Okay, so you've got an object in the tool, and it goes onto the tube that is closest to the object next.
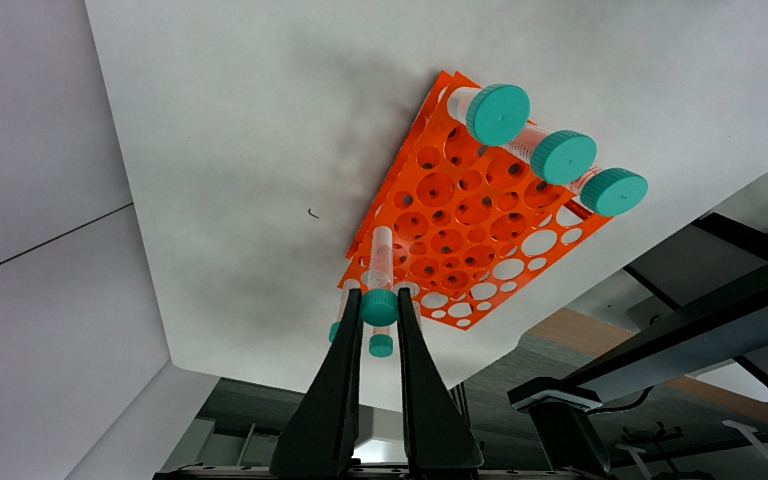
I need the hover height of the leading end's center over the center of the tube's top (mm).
15.7 mm

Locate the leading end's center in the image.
[380, 300]

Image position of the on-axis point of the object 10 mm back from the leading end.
[379, 315]

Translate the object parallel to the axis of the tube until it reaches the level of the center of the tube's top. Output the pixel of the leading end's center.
[381, 280]

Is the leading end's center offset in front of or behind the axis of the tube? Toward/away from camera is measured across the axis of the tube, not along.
In front

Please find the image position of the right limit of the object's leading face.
[398, 301]

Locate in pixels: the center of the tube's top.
[380, 286]

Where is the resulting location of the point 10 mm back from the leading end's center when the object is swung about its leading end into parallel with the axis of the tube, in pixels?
[379, 315]

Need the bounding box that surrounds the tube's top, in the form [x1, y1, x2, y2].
[367, 277, 392, 294]
